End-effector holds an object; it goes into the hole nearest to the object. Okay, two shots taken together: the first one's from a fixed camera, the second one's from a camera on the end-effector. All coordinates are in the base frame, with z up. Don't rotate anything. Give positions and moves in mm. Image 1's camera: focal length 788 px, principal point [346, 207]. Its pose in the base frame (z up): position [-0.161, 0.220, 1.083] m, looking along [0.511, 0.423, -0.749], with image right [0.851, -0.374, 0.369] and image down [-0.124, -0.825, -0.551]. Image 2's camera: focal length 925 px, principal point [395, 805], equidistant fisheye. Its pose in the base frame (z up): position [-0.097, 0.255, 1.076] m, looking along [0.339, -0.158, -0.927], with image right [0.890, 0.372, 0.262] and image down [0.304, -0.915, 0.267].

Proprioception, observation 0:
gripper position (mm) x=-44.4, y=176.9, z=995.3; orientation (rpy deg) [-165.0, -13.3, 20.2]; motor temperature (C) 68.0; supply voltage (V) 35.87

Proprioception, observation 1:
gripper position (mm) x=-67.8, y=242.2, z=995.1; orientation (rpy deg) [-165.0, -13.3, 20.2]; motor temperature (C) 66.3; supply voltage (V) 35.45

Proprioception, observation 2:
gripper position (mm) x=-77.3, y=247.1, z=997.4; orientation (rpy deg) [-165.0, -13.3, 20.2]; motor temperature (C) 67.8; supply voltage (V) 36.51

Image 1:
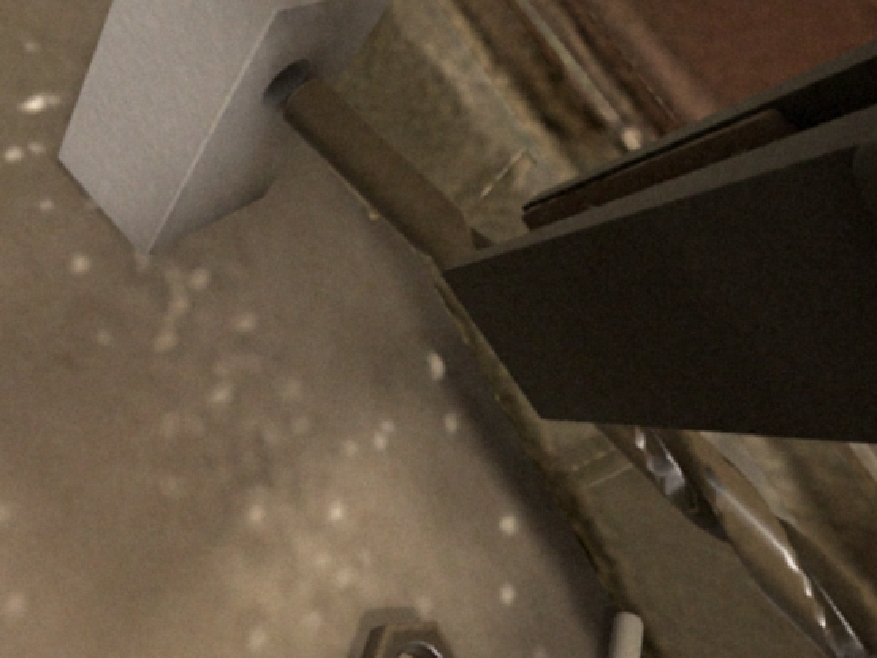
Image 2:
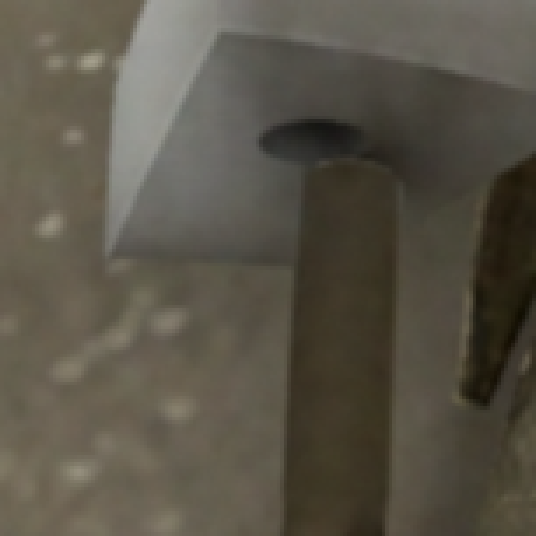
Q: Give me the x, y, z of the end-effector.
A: x=-77.3, y=247.1, z=997.4
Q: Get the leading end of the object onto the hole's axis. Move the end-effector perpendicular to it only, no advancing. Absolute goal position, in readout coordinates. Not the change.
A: x=-81.5, y=245.4, z=1002.0
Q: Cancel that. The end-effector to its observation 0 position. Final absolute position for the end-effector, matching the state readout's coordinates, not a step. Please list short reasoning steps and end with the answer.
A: Now at x=-77.3, y=247.1, z=997.4
Move by x=32.9, y=-70.2, z=-2.1
x: -77.3 + 32.9 = -44.4
y: 247.1 - 70.2 = 176.9
z: 997.4 - 2.1 = 995.3
Answer: x=-44.4, y=176.9, z=995.3
